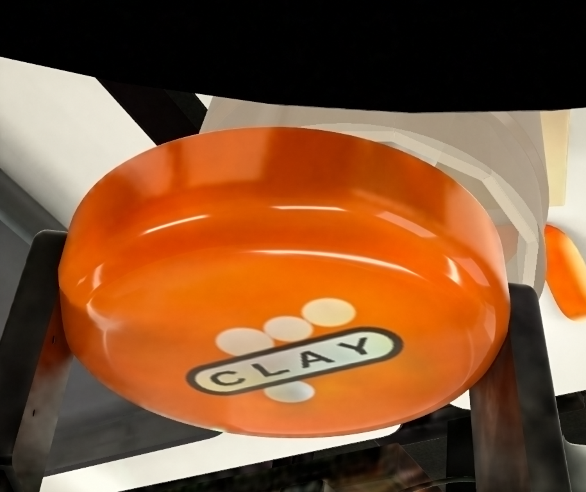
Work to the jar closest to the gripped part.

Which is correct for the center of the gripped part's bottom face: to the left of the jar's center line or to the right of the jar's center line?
left
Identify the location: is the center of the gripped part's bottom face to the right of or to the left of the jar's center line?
left
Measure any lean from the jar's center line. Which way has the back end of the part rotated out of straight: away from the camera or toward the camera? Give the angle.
Away from the camera, 6°
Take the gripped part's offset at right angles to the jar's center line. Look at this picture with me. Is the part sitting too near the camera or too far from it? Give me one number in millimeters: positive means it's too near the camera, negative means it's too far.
+5 mm
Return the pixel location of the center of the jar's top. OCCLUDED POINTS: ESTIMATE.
[355, 271]
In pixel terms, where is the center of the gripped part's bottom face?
[287, 276]
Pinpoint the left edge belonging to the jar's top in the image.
[178, 242]
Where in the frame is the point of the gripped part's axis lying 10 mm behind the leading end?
[284, 327]
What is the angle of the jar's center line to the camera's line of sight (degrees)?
48
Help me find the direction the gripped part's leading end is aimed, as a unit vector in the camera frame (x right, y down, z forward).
[0.01, -0.80, 0.60]
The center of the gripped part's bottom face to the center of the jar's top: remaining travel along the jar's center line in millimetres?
8 mm
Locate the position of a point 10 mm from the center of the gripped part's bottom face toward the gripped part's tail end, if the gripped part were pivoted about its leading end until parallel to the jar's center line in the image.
[277, 322]
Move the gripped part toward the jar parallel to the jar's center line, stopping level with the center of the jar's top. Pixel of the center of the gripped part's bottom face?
[294, 243]
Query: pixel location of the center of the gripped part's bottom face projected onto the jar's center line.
[351, 305]
